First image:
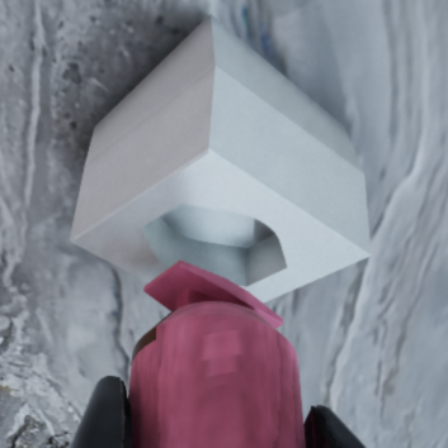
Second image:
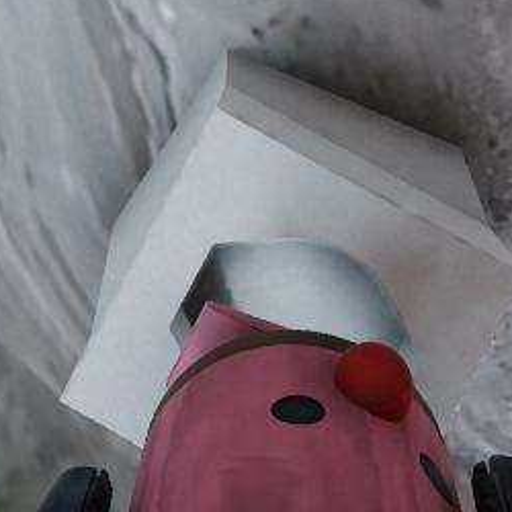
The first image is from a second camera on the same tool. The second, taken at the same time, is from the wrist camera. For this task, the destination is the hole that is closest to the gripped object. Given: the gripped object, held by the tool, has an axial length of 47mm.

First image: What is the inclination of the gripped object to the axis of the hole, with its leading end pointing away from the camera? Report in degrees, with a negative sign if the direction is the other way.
7

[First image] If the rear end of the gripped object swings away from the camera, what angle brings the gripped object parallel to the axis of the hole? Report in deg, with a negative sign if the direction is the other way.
7

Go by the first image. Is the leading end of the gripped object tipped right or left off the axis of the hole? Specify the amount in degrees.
left, 3°

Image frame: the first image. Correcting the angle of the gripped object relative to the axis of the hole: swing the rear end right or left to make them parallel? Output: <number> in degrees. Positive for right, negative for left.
-3

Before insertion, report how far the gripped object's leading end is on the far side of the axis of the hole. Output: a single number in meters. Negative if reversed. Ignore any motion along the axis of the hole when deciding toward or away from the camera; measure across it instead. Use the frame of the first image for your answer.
0.000

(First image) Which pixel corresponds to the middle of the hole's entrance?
[215, 248]

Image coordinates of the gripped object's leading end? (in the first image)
[214, 298]

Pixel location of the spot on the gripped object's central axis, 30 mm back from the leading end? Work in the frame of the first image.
[213, 427]

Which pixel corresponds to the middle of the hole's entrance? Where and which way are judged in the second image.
[294, 343]

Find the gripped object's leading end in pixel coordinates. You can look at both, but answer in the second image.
[293, 388]

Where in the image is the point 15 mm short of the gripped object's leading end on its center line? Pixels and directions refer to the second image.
[294, 468]

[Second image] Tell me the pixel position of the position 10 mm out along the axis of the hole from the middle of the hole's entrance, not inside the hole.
[296, 375]

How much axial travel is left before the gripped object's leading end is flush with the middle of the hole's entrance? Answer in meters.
0.013 m

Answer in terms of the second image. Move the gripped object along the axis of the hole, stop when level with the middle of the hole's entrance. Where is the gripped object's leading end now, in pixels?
[291, 345]

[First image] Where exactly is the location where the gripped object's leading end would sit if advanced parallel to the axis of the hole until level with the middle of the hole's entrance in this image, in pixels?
[217, 247]

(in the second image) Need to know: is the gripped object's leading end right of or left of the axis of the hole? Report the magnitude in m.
0.000 m
